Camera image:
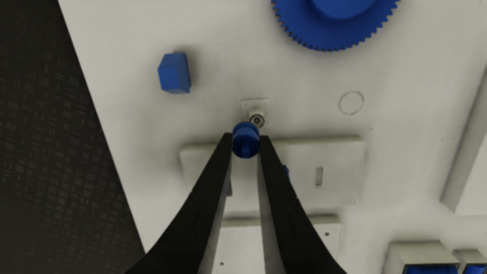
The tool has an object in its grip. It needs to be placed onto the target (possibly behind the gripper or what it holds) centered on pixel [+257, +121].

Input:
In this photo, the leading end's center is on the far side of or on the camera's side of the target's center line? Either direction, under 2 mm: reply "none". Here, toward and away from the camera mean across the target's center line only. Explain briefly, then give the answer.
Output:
Leading end at (245, 133), target at (257, 121)
Gap along the axis ≈ 6.8 mm
Pushed straight on, it lands at (245, 129)
Its miss has a component of 7.3 px away from the camera
Scale that way ≈ 1.67 px/mm
Offset = 7.3 / 1.67 = 4.4 mm
Final answer: far side
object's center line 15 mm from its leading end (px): (245, 146)
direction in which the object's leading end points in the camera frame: [0.01, -0.43, 0.90]
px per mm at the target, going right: 1.8
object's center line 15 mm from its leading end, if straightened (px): (245, 146)
